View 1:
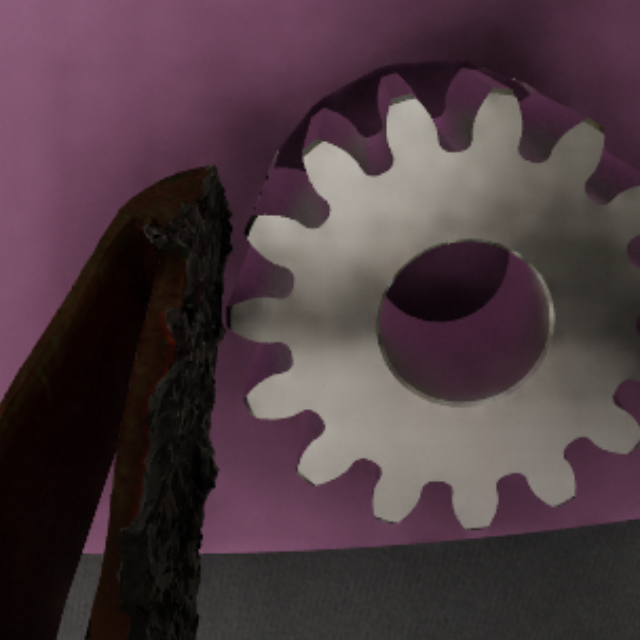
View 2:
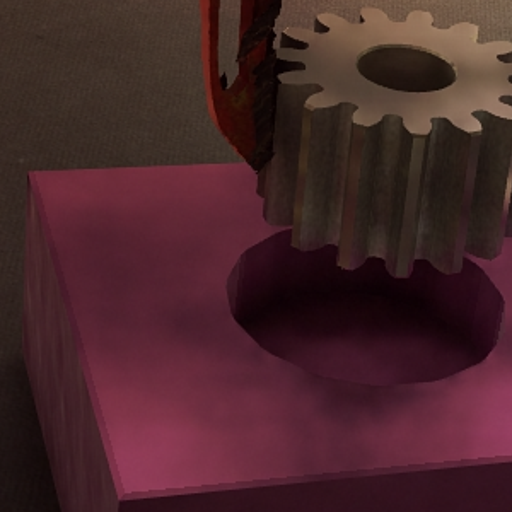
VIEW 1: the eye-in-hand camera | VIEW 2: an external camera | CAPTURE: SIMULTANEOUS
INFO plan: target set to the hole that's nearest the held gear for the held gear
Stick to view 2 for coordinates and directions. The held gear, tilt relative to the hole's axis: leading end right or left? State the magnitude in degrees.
1° right
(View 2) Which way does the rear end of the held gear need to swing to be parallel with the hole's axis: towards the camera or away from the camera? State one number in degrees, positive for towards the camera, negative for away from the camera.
+1
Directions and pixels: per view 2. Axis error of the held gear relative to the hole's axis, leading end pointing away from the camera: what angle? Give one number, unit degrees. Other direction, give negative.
-1
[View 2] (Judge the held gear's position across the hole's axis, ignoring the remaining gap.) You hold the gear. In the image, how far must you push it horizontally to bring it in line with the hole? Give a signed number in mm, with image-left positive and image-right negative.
+1.3 mm
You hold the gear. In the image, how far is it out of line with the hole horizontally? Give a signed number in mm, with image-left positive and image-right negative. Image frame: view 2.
-1.3 mm
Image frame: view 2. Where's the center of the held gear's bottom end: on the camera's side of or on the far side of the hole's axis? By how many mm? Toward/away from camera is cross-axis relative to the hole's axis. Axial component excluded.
1.9 mm to the camera's side
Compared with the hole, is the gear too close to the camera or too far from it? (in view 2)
Too close
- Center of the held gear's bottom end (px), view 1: (440,256)
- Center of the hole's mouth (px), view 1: (434,238)
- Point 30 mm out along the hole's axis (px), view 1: (454,300)
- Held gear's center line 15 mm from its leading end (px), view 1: (454,294)
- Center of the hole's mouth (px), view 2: (367,299)
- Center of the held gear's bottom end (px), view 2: (389,206)
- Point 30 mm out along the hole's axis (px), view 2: (390,143)
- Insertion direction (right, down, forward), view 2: [-0.15, 0.82, 0.55]
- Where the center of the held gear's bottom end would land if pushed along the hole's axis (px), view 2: (374,306)
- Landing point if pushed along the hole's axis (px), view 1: (429,221)
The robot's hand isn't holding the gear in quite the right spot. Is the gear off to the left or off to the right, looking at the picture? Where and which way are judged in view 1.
It's off to the left.
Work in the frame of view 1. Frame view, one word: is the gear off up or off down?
up
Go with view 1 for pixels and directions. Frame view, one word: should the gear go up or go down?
down
